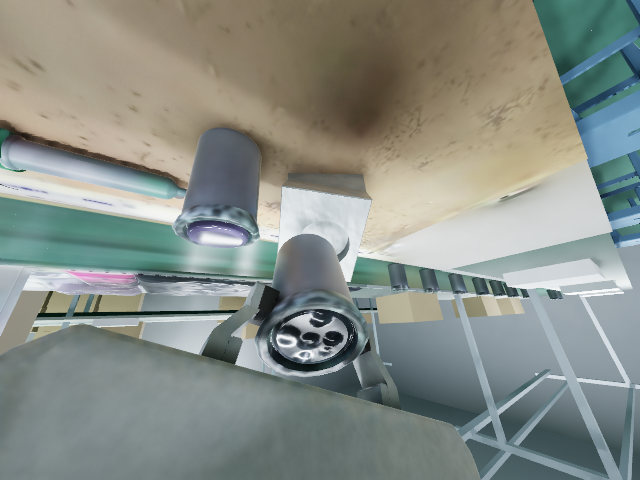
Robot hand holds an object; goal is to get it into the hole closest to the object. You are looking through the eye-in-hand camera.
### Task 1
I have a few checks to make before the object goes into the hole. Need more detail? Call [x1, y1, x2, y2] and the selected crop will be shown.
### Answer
[210, 180, 430, 400]
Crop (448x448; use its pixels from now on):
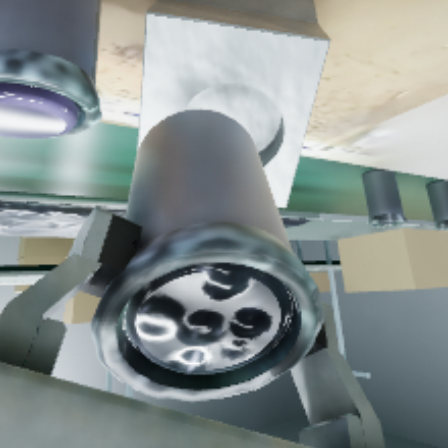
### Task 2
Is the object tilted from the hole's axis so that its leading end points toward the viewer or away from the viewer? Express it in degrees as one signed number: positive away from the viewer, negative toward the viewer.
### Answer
+1.2
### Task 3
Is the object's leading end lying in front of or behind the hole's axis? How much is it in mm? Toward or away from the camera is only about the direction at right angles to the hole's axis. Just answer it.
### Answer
In front, 1 mm
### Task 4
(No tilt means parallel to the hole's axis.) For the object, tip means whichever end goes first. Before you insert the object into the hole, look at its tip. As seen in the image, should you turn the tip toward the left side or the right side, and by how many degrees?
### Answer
The right side, 7.0 degrees
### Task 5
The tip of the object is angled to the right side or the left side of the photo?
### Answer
It is angled to the left side.
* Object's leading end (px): [197, 161]
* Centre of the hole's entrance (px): [231, 132]
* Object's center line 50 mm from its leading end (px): [202, 227]
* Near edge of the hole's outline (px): [237, 83]
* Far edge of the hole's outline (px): [227, 176]
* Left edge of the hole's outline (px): [179, 127]
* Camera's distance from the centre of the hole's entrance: 23.6 cm
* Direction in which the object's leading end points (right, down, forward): [-0.10, -0.43, 0.90]
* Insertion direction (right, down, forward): [0.03, -0.44, 0.90]
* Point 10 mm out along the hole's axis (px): [231, 140]
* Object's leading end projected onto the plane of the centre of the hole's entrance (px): [202, 128]
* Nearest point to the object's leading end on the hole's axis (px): [231, 165]
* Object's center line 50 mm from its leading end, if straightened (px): [186, 229]
